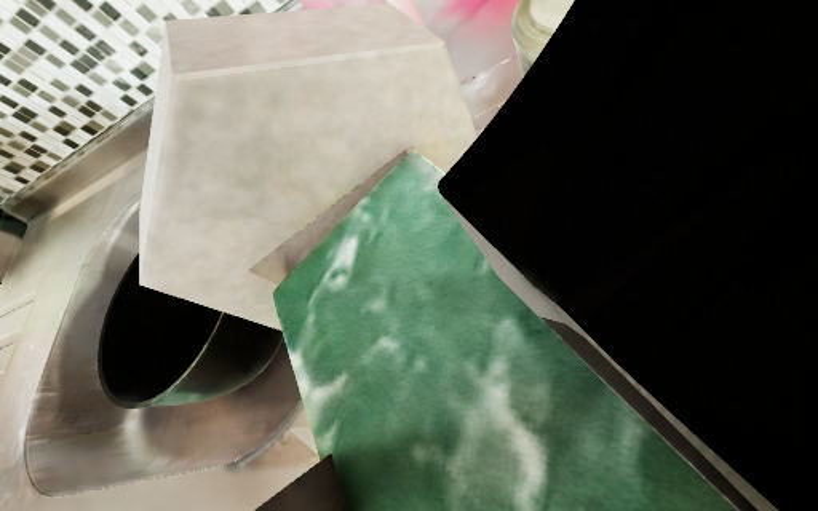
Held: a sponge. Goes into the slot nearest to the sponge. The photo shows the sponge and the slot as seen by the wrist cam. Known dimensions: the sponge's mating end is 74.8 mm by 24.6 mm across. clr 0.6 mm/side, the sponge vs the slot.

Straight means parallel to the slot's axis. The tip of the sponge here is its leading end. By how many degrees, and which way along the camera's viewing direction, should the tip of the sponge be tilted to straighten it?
7° toward the camera

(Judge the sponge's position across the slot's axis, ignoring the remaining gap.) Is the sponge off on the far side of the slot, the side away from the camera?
Yes

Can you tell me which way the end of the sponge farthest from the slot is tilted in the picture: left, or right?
Right

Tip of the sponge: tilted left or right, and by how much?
Left by 3°

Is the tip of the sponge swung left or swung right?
It's swung left.

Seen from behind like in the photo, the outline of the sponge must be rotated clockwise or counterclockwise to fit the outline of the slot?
clockwise

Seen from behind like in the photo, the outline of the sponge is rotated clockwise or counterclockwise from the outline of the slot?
counterclockwise

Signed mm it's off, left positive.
-2.4 mm

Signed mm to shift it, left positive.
2.4 mm

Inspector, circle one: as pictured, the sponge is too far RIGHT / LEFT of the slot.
Right
